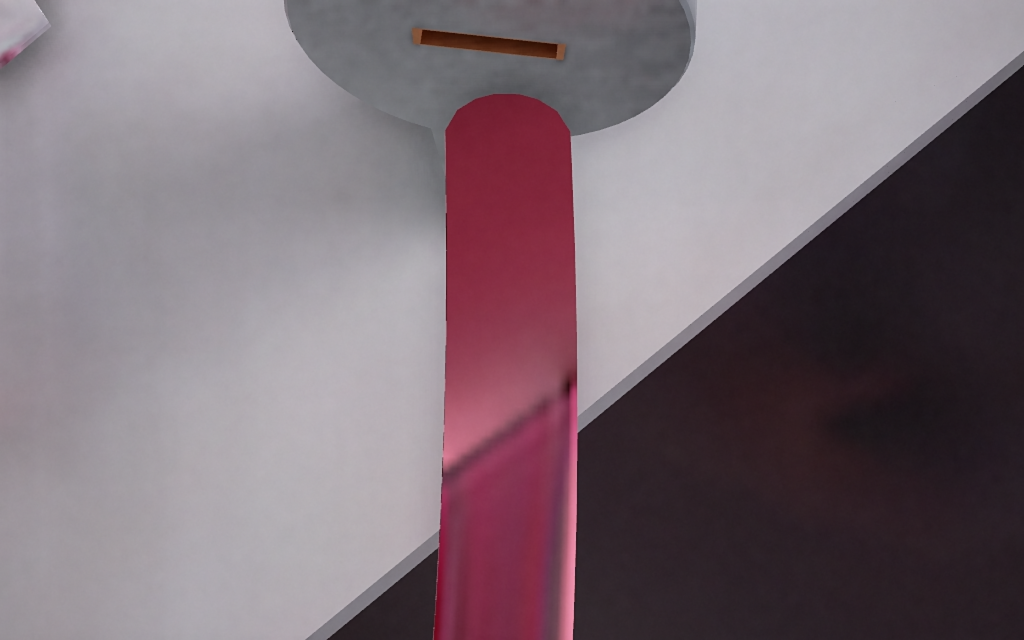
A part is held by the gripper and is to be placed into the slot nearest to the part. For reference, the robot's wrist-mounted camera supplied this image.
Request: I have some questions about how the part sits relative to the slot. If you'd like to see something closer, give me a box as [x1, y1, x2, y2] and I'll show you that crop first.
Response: [240, 0, 820, 580]
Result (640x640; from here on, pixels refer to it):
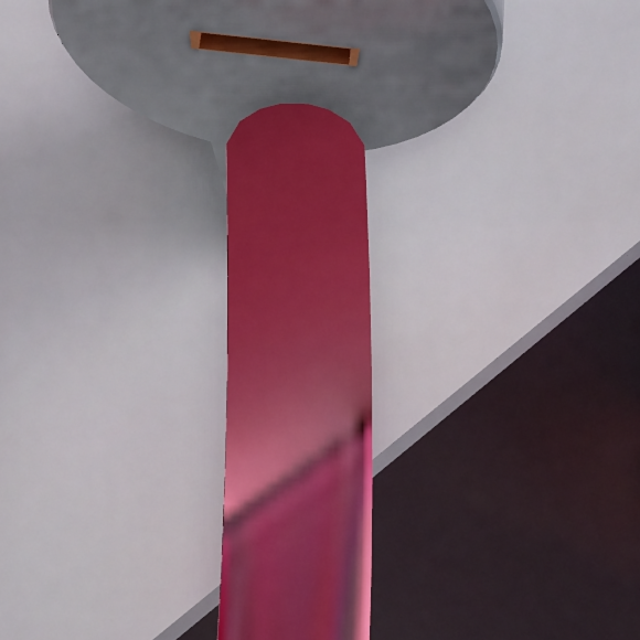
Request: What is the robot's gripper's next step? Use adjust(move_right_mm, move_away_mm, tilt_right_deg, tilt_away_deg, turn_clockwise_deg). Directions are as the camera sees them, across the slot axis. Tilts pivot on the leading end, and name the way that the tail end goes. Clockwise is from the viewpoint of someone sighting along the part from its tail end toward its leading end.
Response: adjust(-3.5, 0.3, -4, -6, -5)
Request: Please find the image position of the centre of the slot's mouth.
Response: (274, 48)
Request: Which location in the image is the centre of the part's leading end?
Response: (299, 106)
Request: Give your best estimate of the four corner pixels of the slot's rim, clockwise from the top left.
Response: (197, 32), (351, 48), (348, 64), (199, 48)
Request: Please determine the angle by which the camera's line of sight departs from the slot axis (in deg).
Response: 57
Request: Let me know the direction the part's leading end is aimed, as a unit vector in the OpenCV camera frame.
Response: [0.03, -0.98, 0.21]
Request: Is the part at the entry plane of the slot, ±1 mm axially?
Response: no
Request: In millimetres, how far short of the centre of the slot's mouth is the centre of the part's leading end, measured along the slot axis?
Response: 7.1 mm
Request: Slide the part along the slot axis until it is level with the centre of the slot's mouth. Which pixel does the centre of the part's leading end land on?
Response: (305, 50)
